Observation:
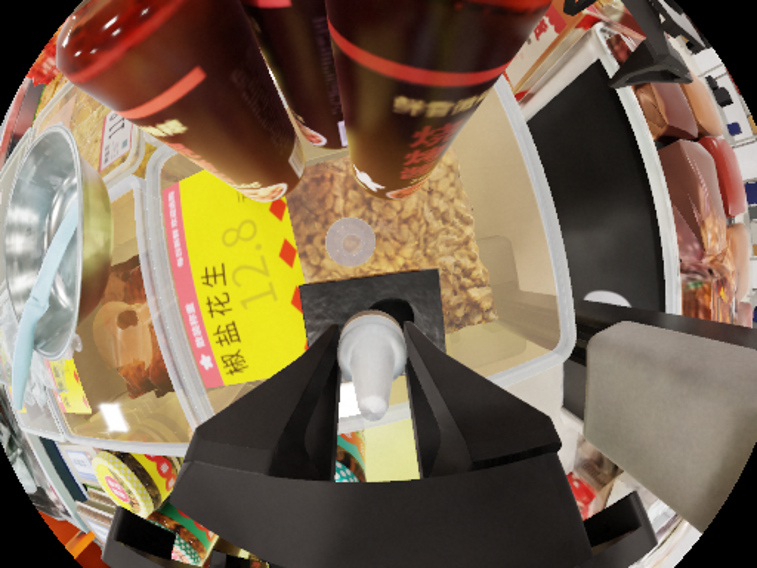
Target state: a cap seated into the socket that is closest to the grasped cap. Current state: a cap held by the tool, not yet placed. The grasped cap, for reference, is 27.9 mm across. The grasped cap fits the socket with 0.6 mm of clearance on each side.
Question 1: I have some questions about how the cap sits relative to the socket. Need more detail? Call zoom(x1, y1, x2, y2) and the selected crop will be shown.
zoom(270, 270, 450, 450)
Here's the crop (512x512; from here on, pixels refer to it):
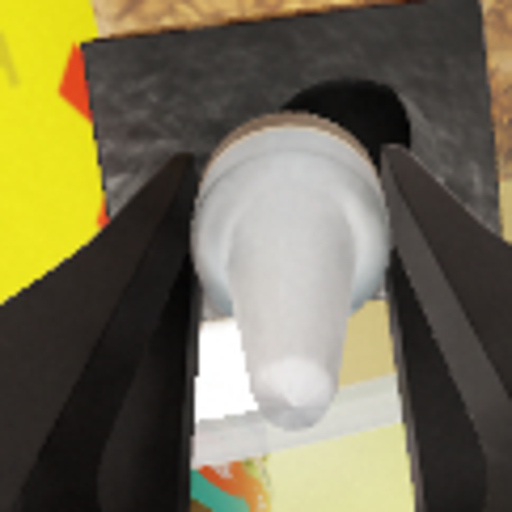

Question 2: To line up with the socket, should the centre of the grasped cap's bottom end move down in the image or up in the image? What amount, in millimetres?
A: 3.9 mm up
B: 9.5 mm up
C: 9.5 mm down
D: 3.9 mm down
A

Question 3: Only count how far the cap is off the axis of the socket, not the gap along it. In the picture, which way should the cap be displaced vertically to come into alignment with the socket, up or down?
Up

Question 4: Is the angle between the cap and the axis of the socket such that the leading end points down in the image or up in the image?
Up

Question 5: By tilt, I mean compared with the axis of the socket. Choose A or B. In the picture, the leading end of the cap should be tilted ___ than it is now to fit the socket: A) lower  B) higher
A

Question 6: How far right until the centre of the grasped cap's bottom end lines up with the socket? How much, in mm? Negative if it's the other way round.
+9.3

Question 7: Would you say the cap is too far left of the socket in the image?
Yes
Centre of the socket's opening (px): (348, 169)
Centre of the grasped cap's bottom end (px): (290, 198)
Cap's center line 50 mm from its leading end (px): (295, 359)
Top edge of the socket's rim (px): (348, 77)
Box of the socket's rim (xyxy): [256, 78, 438, 256]
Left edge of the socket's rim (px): (256, 169)
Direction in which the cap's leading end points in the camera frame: [-0.03, -0.12, 0.99]

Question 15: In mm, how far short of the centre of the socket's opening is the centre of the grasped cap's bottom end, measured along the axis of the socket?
Hard to tell from nearly end-on: roughly 0 to 14 mm. A look from the side would settle it.
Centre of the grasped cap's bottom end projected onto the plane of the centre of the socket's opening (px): (289, 193)
